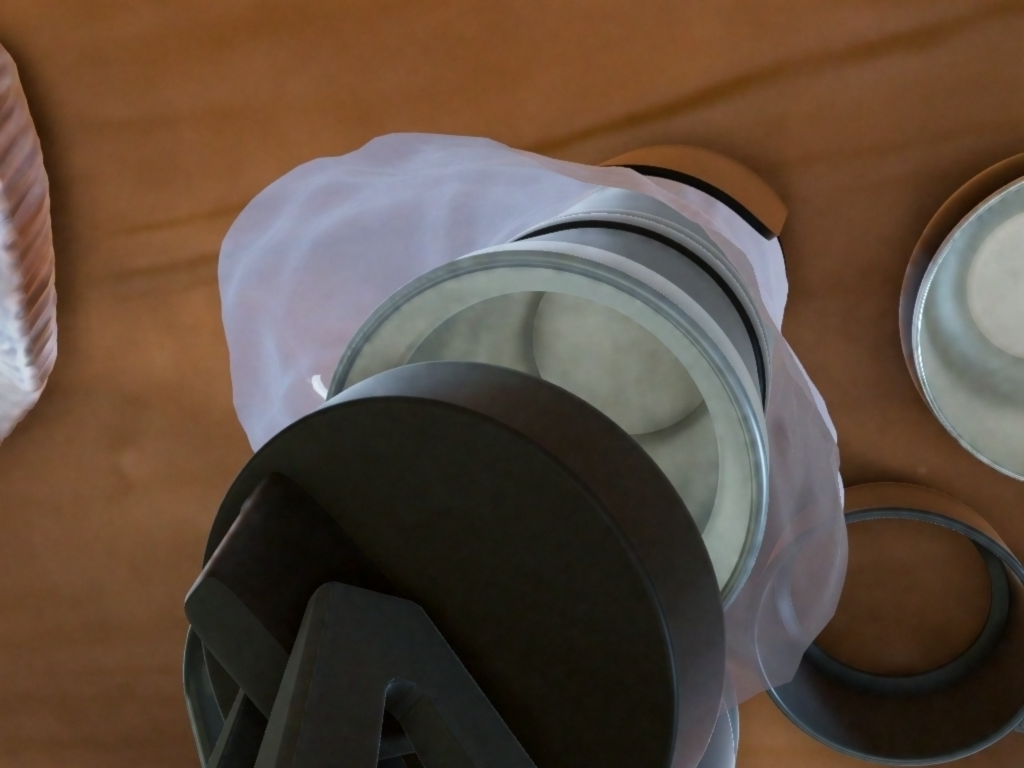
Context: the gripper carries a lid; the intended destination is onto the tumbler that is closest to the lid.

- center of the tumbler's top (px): (530, 480)
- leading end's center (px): (471, 614)
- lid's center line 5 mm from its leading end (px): (455, 627)
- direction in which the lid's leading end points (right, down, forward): [0.40, -0.16, 0.90]
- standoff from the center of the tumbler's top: 13.3 mm
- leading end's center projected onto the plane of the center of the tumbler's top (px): (497, 573)
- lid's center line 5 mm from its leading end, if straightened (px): (460, 632)
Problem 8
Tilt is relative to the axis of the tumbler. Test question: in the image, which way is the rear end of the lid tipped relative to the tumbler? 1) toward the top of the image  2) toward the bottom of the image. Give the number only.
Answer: 1
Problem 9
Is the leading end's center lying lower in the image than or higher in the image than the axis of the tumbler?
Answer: lower
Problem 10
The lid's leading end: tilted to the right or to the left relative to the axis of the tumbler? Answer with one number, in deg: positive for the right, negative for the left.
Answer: +8
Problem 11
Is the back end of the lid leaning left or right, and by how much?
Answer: Left, 8°
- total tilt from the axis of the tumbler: 10°
